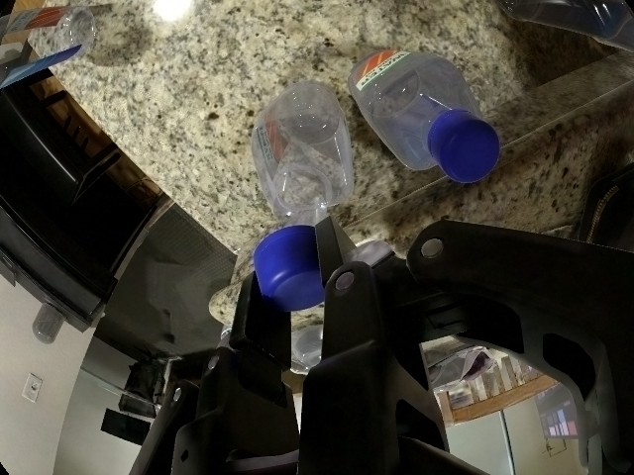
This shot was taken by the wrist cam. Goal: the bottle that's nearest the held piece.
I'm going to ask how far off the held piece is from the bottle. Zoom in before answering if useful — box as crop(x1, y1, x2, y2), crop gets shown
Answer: crop(190, 140, 380, 330)
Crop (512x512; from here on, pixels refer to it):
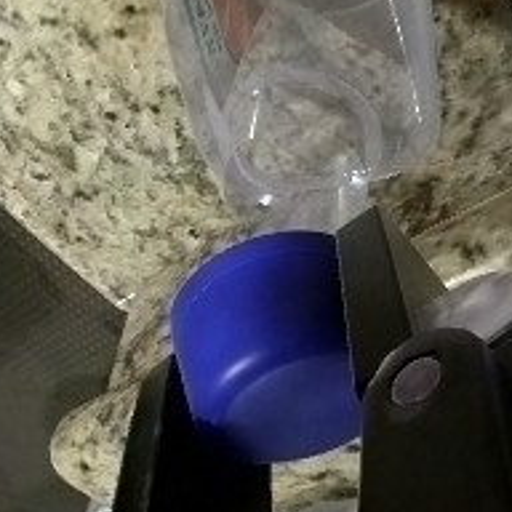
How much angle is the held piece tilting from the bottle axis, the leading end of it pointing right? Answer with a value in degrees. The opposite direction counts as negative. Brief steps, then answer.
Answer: Leading end at (273, 308)
10 mm back along its center line: (293, 361)
If it were straight, that would be at (269, 361)
The difference has a component of 24.4 px right
At about 7.38 px/mm, that's 24.4 / 7.38 = 3.3 mm
Its tail end leans asin(3.3 / 10) = 19° that way, so its leading end points left
So: -19
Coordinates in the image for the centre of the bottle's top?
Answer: (294, 187)
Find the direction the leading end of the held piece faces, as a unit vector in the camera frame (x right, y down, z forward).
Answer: [-0.32, -0.69, 0.65]
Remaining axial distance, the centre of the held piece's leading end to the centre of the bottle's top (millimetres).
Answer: 29.3 mm
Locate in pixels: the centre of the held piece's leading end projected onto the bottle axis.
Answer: (284, 307)
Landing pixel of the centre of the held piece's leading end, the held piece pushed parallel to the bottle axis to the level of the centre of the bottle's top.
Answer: (285, 188)
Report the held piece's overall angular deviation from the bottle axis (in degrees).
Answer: 19
